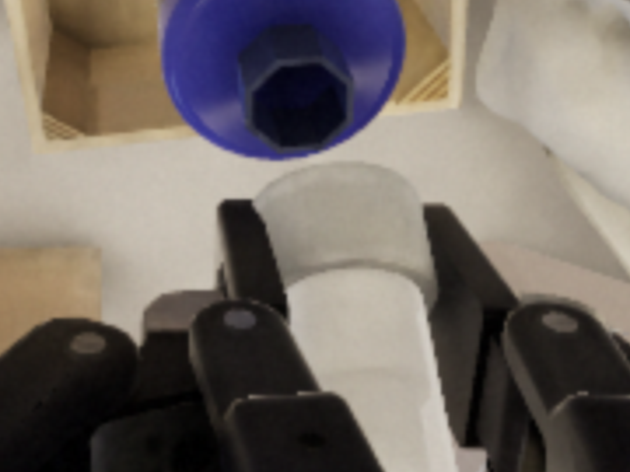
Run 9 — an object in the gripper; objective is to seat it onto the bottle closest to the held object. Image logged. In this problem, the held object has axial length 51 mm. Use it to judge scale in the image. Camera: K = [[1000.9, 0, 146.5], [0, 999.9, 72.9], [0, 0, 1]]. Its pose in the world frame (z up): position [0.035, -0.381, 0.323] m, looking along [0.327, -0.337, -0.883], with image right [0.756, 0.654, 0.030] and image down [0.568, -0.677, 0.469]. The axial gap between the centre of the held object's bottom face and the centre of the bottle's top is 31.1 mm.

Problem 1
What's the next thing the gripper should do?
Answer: Tilt the object's back end 8 deg right and 18 deg towards the camera, pivoting on its leading end. Shift the object 2 mm towards the camera. Then guide it straight on.
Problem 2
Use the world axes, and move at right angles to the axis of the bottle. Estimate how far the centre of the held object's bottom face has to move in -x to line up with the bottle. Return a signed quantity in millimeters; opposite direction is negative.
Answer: +2
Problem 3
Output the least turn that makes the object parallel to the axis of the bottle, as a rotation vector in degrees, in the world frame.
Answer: [-16, -11, 0]
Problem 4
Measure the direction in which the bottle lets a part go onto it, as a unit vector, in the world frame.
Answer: [0.00, 0.00, -1.00]
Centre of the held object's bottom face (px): (333, 212)
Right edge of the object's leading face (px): (420, 197)
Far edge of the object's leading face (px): (351, 255)
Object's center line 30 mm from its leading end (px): (359, 387)
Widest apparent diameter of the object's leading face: 173 px
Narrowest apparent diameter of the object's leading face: 97 px
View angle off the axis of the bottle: 32 deg
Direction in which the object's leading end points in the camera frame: [0.00, -0.74, 0.68]
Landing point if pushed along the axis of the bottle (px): (301, 115)
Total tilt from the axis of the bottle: 20 deg
